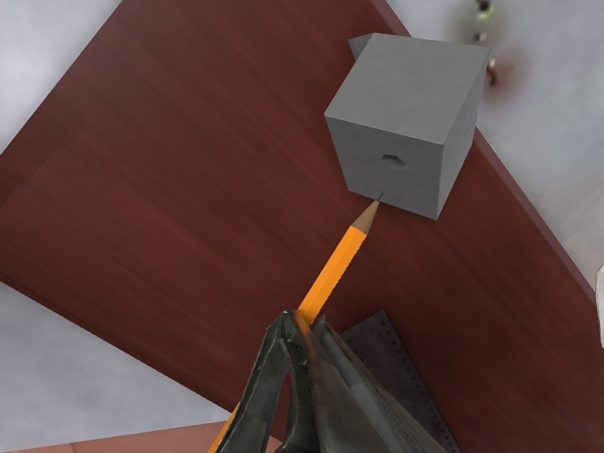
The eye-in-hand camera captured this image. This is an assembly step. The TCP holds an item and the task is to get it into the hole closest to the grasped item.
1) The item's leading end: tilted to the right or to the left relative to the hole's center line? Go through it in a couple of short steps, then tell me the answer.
Leading end at (382, 192)
50 mm back along its center line: (310, 307)
If it were straight, that would be at (319, 313)
The difference has a component of 11.1 px to the left
At about 2.89 px/mm, that's 11.1 / 2.89 = 3.8 mm
Its rear end leans asin(3.8 / 50) = 4° that way, so its leading end points to the right
=> Right
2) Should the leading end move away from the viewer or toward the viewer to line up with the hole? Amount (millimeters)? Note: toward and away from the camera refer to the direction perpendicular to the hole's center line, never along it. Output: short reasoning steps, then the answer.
Leading end at (382, 192), hole at (393, 162)
Gap along the axis ≈ 11.9 mm
Pushed straight in, it lands at (396, 167)
Its miss has a component of 2.9 px away from the viewer
Scale that way ≈ 1.38 px/mm
Offset = 2.9 / 1.38 = 2.1 mm
=> Toward, 2.1 mm
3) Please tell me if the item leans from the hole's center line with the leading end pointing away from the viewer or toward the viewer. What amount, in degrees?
Toward, 12 deg
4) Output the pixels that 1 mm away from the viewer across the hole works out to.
1.4
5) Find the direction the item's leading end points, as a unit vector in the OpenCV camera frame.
[0.54, -0.84, 0.05]
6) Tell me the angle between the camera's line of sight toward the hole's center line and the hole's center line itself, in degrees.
60 deg
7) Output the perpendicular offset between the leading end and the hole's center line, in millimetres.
2.6 mm
